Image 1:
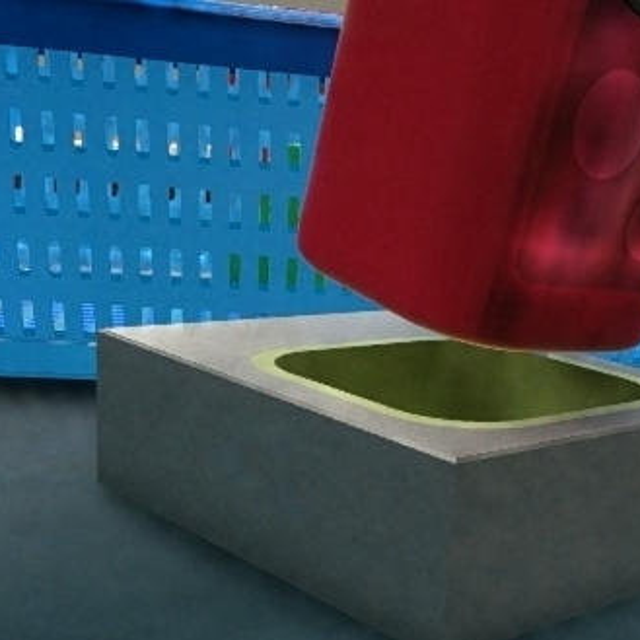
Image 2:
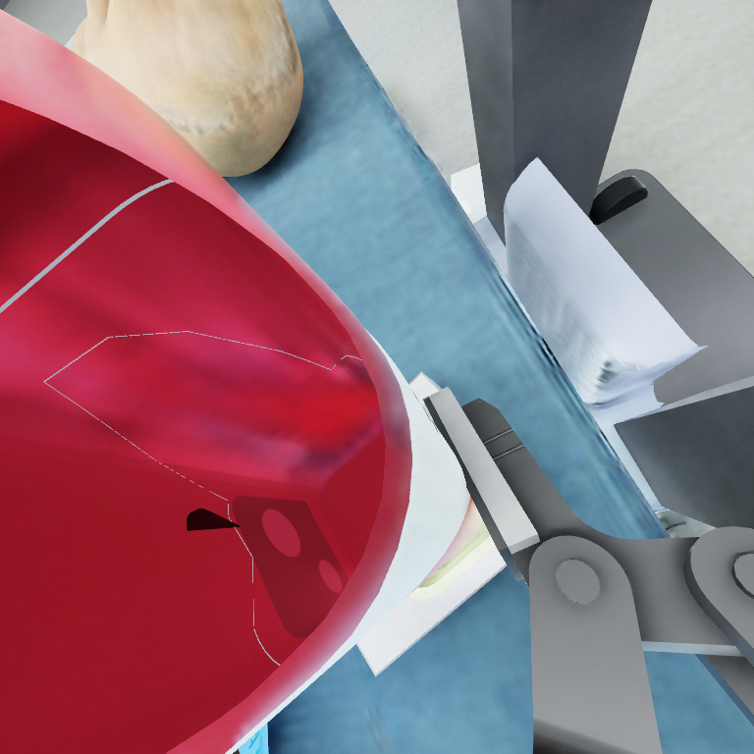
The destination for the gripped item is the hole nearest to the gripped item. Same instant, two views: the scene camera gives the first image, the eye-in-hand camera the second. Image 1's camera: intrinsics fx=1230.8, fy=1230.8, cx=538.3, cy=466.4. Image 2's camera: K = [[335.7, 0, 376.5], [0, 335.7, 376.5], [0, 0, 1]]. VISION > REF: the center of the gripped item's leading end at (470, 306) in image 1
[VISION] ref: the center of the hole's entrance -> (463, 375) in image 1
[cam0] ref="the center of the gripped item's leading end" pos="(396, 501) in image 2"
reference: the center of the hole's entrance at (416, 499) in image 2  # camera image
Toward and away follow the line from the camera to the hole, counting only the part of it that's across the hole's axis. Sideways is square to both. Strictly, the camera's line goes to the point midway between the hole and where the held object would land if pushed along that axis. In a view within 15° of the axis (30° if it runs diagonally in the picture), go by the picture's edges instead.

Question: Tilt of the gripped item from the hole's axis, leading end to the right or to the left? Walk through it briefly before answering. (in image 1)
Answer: Leading end at (470, 306)
50 mm back along its center line: (536, 56)
If it were straight, that would be at (490, 47)
The difference has a component of 46.2 px to the right
At about 5.24 px/mm, that's 46.2 / 5.24 = 8.8 mm
Its tail end leans asin(8.8 / 50) = 10° that way, so its leading end points to the left
Answer: Left
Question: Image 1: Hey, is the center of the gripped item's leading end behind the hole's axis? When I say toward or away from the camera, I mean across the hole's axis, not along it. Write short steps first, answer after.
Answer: Image 1: leading end at (470, 306), hole at (463, 375)
Image 2: leading end at (396, 501), hole at (416, 499)
Let g be the gap along the axis, d the offset away from image 1's camera, and s the offset to the right in image 1
s ≈ 0.3 mm
In image 1 it looks 14.1 mm out along the axis: 0.98 g + 0.21 d = 14.1
In image 2 it looks 8.2 mm out along the axis: 0.31 g + 0.84 d - 0.46 s = 8.2
Solving: g = 13.3 mm, d = 5.0 mm
Answer: Yes
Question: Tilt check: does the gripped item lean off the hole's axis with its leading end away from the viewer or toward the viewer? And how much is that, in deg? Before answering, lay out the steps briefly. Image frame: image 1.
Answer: If it were straight, the gripped item would be seen about 81° from end-on
It's seen about 78° from end-on
Its tail end leans 81 - 78 = 3° toward the viewer, so its leading end points away from the viewer
Answer: Away, 3°
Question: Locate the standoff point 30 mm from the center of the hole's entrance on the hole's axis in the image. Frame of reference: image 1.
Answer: (475, 225)
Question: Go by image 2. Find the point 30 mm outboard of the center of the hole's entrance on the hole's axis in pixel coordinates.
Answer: (395, 509)
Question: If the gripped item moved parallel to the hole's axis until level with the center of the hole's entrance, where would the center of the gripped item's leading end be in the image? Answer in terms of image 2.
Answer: (406, 497)
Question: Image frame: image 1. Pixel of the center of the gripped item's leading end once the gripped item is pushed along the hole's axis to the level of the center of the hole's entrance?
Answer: (465, 370)
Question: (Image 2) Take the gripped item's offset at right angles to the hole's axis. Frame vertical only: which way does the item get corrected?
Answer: Toward the bottom
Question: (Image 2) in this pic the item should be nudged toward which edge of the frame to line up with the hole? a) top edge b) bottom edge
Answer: b
